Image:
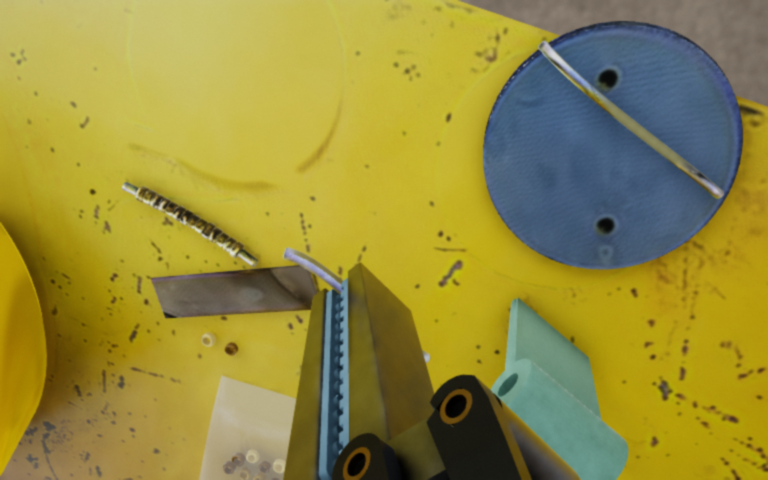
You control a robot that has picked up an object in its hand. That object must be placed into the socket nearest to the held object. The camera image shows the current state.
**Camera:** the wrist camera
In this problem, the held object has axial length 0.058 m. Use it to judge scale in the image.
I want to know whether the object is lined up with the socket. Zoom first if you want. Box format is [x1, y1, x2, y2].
[380, 330, 530, 480]
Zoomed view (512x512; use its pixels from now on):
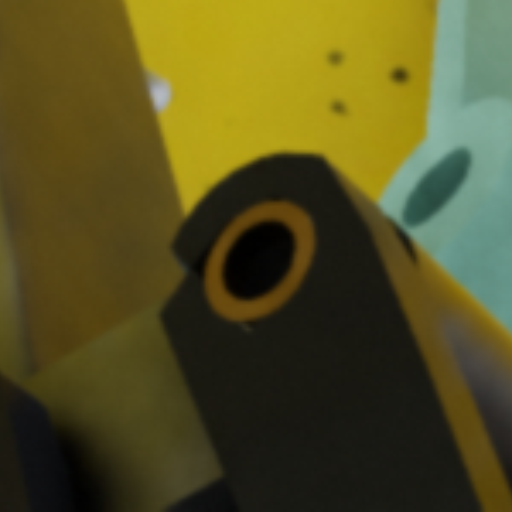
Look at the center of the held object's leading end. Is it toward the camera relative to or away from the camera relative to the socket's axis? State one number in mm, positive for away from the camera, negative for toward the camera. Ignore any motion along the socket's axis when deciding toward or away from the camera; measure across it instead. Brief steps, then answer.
Leading end at (161, 101), socket at (436, 187)
Gap along the axis ≈ 25.0 mm
Pushed straight in, it lands at (369, 274)
Its miss has a component of 0.8 px toward the camera
Scale that way ≈ 4.21 px/mm
Offset = 0.8 / 4.21 = 0.2 mm
Answer: -0.2
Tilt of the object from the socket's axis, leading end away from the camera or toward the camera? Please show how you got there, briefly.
If it were straight, the object would be seen about 76° from end-on
It's seen about 53° from end-on
Its back end leans 76 - 53 = 23° toward the camera, so its leading end points away from the camera
Answer: Away
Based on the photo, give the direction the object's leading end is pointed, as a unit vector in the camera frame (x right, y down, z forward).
[0.67, 0.61, 0.43]
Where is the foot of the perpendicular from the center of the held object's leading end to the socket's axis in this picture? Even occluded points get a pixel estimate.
(230, 15)
